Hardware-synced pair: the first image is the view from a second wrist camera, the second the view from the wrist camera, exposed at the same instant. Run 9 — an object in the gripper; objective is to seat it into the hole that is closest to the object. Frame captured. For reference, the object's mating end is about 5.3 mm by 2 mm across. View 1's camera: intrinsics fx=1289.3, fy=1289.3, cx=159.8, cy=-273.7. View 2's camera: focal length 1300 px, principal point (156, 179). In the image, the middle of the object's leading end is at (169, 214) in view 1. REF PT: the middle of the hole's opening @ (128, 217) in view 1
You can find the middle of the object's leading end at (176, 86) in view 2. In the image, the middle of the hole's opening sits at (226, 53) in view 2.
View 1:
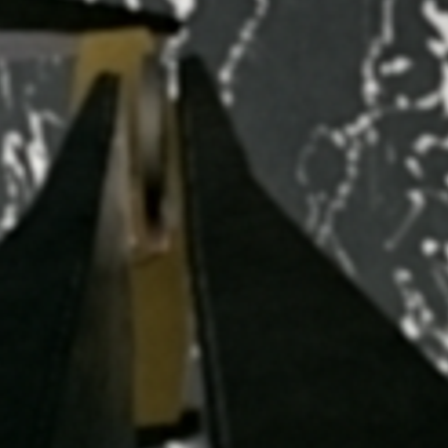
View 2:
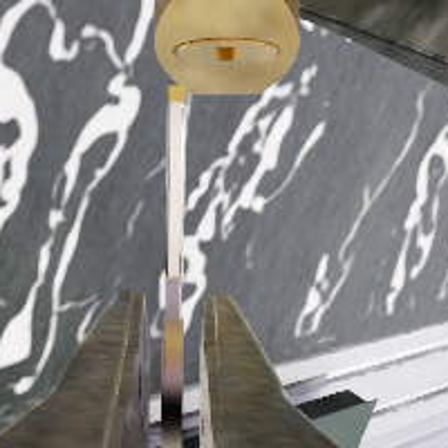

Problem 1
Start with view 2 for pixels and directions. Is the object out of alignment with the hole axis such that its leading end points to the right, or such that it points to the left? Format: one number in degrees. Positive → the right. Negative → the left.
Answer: +1

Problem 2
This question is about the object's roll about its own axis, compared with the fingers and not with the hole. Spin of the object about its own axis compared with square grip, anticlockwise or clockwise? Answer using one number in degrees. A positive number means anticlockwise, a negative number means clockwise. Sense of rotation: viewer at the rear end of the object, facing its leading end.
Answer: +1

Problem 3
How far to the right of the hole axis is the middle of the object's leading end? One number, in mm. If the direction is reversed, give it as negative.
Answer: -5

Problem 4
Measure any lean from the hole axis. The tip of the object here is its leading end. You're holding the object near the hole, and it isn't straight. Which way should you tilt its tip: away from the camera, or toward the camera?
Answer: away

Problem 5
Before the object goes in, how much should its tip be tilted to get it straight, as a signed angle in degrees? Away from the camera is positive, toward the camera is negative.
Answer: +9°
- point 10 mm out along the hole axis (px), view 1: (122, 216)
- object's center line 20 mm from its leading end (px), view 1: (160, 179)
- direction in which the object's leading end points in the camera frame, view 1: [0.05, 0.52, 0.85]
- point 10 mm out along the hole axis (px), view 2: (226, 143)
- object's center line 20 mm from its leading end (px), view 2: (173, 268)
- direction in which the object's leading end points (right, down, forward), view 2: [0.01, -1.00, -0.03]
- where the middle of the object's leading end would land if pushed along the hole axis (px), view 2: (177, 53)
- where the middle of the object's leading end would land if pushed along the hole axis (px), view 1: (170, 214)
